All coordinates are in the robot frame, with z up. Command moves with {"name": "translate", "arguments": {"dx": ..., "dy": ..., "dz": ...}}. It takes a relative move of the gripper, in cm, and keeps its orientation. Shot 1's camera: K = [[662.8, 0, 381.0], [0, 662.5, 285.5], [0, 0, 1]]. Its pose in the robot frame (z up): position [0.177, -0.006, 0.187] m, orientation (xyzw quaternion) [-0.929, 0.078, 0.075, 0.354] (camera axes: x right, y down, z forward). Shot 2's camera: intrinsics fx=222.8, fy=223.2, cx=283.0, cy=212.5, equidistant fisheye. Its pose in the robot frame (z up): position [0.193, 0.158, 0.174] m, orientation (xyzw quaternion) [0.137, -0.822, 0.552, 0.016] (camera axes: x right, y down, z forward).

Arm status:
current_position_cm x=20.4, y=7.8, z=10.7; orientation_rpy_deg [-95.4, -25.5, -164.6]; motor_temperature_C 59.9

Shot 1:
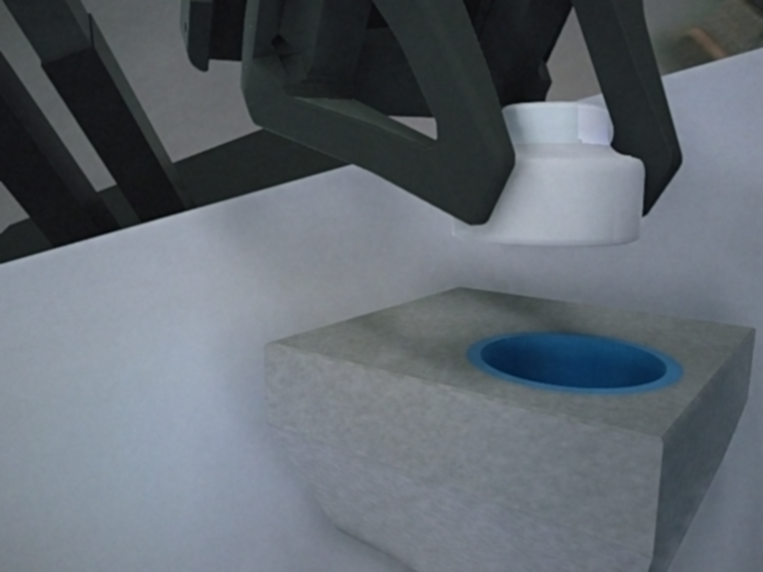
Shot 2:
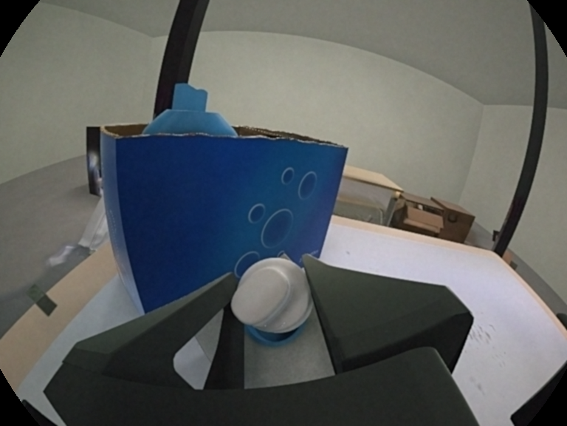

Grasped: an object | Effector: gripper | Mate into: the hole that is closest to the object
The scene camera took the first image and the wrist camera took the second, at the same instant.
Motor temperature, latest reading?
59.9 C
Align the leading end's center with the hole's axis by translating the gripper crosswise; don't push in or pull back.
{"name": "translate", "arguments": {"dx": 0.8, "dy": 0.4, "dz": -0.5}}
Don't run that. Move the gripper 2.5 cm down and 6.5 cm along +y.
{"name": "translate", "arguments": {"dx": 0.0, "dy": 6.5, "dz": -2.5}}
